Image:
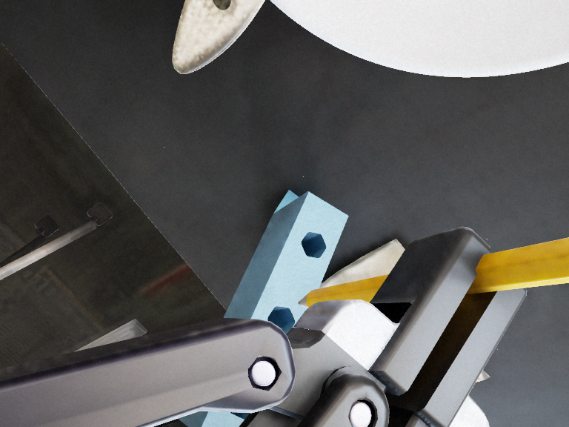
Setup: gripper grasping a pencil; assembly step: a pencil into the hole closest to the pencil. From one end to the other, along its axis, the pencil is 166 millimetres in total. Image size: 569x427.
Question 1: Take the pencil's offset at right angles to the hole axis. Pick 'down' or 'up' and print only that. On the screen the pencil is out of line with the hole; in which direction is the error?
up
